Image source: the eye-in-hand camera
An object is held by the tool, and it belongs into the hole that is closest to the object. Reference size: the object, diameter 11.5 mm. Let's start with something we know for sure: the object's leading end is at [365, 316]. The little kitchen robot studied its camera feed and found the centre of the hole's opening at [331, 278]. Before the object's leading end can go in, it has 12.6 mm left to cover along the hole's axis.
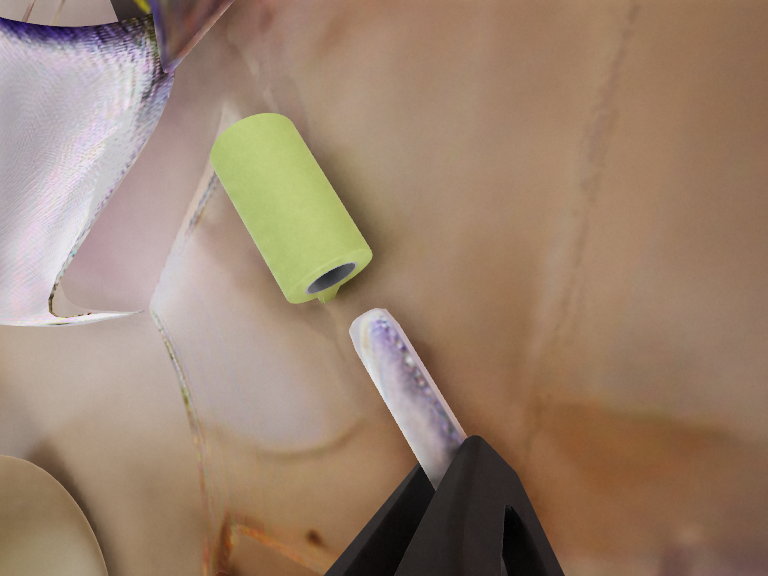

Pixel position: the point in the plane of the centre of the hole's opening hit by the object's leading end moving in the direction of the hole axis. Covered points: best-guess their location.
[338, 270]

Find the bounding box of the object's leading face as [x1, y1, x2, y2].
[346, 304, 383, 327]

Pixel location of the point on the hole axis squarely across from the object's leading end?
[357, 322]

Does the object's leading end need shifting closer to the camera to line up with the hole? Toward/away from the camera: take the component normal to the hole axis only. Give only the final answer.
no

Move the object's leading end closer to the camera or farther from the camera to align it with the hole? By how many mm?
farther, 2.9 mm

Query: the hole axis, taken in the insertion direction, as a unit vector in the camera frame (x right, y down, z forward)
[-0.51, -0.84, 0.17]

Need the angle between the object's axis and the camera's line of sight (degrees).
78 deg

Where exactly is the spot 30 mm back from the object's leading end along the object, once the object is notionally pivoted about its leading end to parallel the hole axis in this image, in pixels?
[434, 431]

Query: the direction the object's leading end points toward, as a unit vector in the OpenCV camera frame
[-0.51, -0.83, 0.24]

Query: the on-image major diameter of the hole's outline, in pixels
55 px

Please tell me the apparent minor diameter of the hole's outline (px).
14 px

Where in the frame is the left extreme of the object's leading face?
[346, 327]

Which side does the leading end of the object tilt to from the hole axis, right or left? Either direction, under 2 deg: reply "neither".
neither

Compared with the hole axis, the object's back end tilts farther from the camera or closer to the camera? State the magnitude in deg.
closer, 4 deg

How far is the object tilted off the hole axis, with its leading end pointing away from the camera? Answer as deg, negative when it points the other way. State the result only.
4

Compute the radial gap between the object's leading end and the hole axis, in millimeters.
3.7 mm
